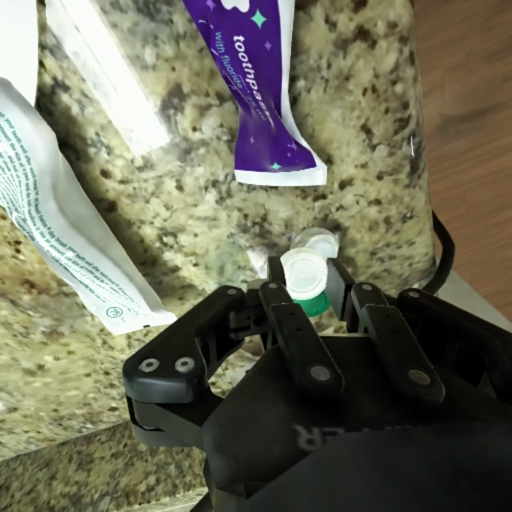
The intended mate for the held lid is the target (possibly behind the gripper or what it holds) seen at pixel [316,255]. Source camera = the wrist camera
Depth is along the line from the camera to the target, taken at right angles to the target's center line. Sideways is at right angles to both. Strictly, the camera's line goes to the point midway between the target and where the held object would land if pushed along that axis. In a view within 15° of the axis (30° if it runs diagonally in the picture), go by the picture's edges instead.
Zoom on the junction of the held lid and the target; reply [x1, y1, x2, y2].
[240, 180, 360, 300]
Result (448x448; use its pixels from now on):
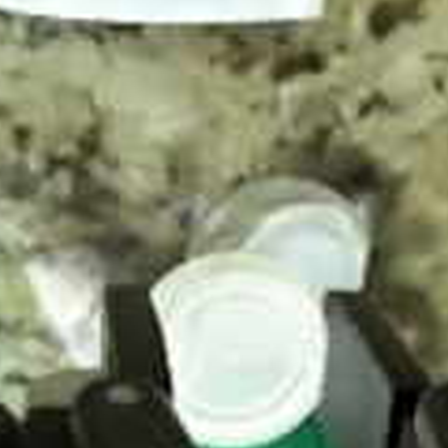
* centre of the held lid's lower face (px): (227, 343)
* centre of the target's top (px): (287, 282)
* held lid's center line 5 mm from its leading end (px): (232, 355)
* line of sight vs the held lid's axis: 26°
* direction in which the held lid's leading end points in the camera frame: [0.00, -0.36, 0.93]
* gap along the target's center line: 10 mm
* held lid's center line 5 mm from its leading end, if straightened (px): (233, 361)
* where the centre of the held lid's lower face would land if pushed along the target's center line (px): (216, 307)

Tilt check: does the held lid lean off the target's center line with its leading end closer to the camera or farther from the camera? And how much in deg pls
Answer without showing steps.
12° farther

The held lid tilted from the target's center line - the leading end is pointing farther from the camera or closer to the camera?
farther
